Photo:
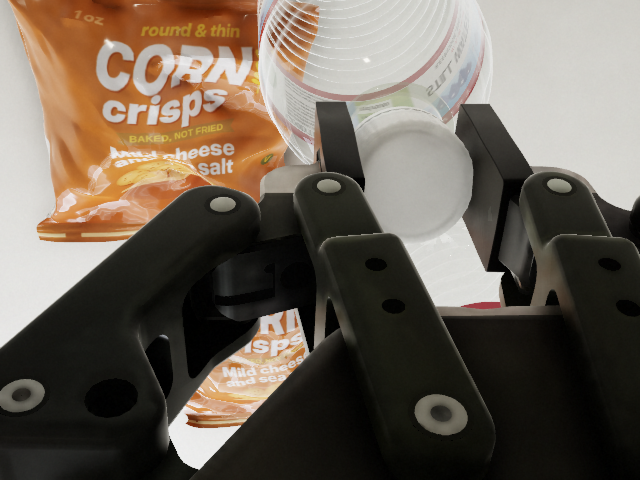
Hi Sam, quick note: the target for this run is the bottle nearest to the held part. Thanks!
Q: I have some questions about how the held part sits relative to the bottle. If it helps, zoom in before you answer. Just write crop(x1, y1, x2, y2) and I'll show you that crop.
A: crop(270, 10, 500, 240)
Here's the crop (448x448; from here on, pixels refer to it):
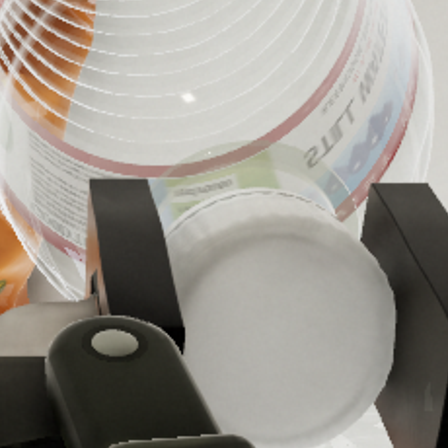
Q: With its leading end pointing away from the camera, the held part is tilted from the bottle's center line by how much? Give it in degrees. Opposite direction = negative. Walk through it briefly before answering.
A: Leading end at (254, 307)
10 mm back along its center line: (269, 330)
If it were straight, that would be at (268, 357)
The difference has a component of 22.7 px toward the camera
At about 7.09 px/mm, that's 22.7 / 7.09 = 3.2 mm
Its back end leans asin(3.2 / 10) = 19° that way, so its leading end points away from the camera
So: 19
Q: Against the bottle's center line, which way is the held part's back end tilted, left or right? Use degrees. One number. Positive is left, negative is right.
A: -5
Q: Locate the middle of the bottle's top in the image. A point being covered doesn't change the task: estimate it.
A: (242, 253)
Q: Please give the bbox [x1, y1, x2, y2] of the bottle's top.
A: [123, 146, 361, 350]
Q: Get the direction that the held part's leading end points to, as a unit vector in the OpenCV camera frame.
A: [-0.06, -0.35, 0.93]
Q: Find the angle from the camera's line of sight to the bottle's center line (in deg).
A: 34
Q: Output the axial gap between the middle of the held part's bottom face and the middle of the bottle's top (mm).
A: 11.7
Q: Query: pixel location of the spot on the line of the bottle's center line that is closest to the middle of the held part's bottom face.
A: (257, 307)
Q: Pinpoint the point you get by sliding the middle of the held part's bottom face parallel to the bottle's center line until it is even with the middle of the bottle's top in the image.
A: (239, 254)
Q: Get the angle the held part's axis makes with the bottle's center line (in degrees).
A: 19
